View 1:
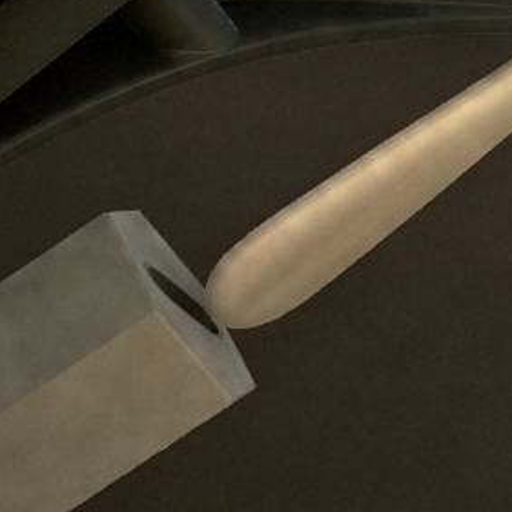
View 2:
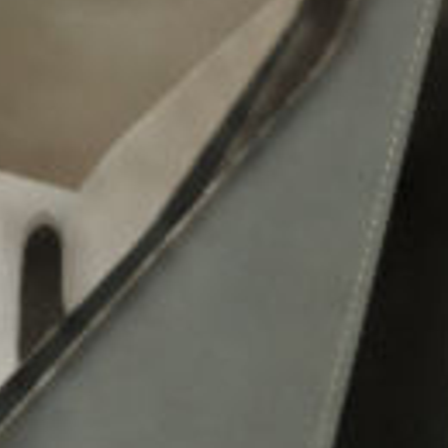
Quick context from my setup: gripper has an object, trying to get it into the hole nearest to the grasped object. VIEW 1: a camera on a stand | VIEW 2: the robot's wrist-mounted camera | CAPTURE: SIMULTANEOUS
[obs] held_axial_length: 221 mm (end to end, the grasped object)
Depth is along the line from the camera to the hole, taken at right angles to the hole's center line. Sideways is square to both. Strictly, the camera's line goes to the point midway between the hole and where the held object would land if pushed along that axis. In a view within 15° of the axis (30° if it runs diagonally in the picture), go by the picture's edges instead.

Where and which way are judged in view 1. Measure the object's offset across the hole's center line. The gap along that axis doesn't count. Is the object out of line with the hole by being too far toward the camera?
No
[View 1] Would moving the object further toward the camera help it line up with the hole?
Yes
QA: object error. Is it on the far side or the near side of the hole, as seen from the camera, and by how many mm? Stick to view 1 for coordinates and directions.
Far side, 2 mm
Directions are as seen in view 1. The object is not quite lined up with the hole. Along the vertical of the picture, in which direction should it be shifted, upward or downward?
Upward
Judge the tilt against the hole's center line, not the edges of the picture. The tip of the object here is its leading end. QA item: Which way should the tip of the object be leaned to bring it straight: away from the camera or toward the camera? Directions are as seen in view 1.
The tip should be leaned 8° away from the camera.
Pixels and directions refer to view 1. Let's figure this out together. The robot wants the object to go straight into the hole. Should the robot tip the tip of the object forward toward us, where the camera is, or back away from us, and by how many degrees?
Back away from us, 8 degrees.
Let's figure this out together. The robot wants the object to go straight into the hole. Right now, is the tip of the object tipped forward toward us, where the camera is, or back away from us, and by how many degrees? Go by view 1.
Forward toward us, 8 degrees.
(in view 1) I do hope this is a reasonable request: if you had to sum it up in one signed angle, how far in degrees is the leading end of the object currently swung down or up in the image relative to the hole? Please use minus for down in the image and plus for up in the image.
-3°
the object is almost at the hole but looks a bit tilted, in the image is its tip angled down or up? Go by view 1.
its tip is angled down.
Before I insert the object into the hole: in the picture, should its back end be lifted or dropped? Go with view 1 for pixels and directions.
Dropped
